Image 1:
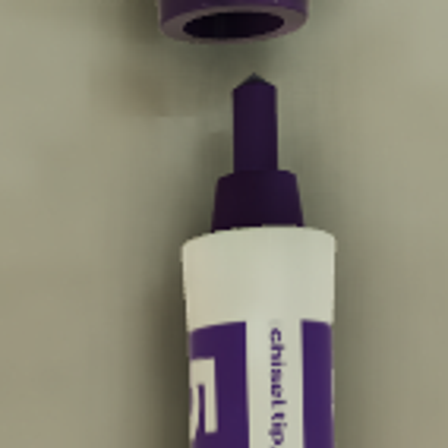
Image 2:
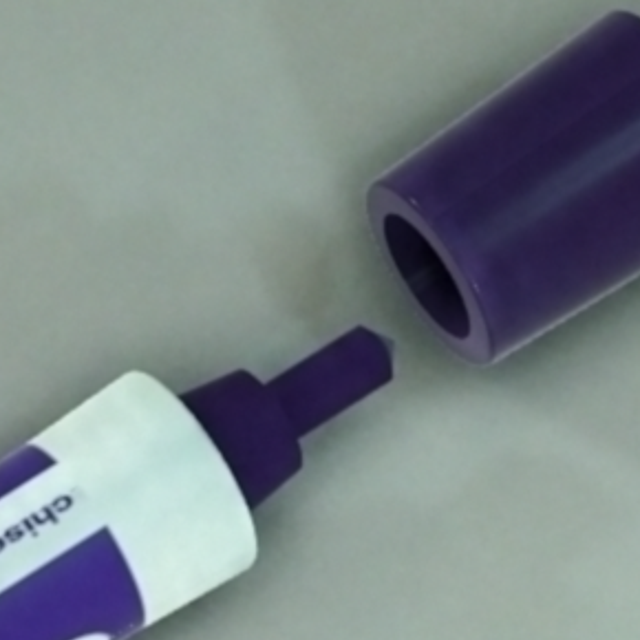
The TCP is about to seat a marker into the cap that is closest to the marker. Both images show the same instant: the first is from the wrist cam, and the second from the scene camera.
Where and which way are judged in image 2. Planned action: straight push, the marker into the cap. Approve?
Not yet. Tilt the marker's rear end 4° away from the camera, pivoting on its leading end. Move the marker 3 mm up in the image. Then slide it straight in.
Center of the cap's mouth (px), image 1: [233, 25]
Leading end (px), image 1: [253, 72]
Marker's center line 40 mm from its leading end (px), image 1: [262, 427]
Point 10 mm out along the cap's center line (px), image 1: [233, 117]
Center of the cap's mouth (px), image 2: [426, 276]
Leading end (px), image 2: [394, 340]
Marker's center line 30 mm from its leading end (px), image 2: [72, 543]
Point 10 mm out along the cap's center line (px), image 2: [321, 346]
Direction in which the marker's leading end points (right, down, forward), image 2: [0.80, -0.54, 0.25]
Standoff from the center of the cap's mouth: 5 mm
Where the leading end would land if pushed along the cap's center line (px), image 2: [445, 306]
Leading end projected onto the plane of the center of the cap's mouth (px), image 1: [253, 28]
